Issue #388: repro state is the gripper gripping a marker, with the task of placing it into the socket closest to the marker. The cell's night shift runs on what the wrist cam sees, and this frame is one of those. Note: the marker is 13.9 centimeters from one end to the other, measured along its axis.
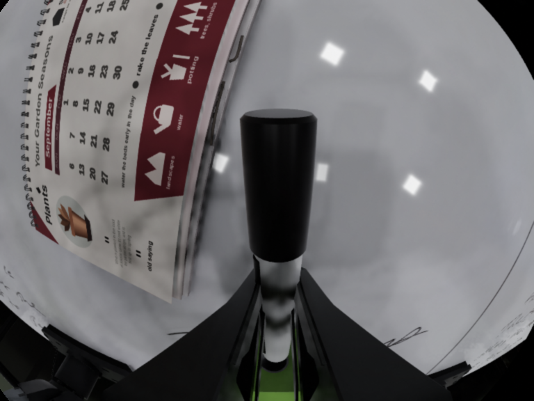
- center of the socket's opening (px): [273, 360]
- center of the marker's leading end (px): [275, 351]
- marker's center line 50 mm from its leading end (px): [276, 315]
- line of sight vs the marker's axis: 21°
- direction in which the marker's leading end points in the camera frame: [0.02, 0.86, 0.50]
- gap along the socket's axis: 14.0 mm
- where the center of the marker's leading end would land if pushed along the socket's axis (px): [275, 360]
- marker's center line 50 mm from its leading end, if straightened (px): [276, 303]
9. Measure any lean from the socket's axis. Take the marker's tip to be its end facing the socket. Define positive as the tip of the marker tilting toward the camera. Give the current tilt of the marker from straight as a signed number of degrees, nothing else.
-8
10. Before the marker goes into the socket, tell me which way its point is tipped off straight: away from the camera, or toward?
Away
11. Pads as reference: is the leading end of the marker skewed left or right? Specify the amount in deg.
0°
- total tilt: 8°
